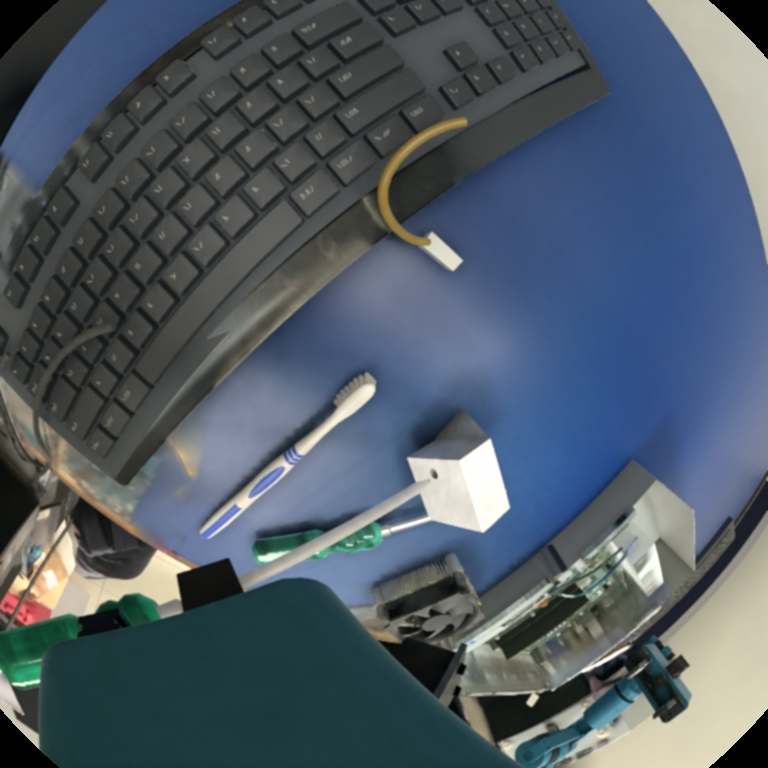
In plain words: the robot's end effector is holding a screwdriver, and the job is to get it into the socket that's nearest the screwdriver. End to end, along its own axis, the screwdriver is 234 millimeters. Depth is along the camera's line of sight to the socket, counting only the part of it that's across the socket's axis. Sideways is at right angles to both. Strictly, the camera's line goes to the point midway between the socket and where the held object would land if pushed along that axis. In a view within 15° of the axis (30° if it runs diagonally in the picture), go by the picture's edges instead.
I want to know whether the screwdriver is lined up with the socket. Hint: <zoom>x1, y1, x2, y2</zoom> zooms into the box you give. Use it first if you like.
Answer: <zoom>380, 410, 480, 510</zoom>
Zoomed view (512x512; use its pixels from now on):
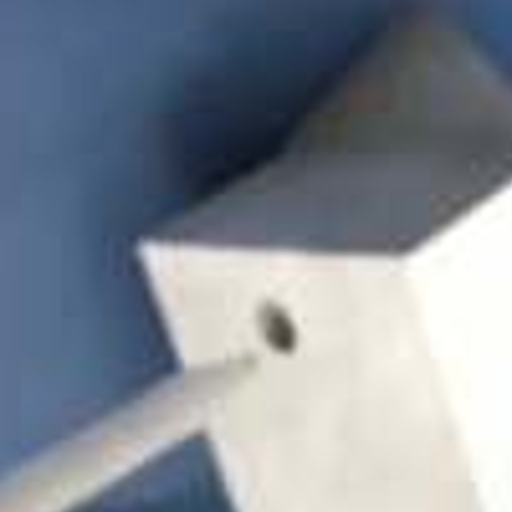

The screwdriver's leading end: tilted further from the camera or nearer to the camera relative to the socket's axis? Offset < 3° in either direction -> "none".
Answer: Further

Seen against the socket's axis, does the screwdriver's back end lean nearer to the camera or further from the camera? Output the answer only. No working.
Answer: Nearer

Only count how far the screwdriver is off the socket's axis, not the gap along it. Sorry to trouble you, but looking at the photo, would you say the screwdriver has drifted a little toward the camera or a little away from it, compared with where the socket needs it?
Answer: toward

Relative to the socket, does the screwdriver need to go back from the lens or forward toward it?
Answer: Back from the lens, 5 mm.

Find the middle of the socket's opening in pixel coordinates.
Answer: [275, 326]

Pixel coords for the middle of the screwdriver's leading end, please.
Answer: [256, 358]

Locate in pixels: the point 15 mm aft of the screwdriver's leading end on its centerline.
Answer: [162, 416]

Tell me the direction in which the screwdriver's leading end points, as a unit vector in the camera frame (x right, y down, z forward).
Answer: [0.74, -0.24, 0.63]

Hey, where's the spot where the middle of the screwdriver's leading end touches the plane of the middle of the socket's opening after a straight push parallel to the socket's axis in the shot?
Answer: [304, 326]
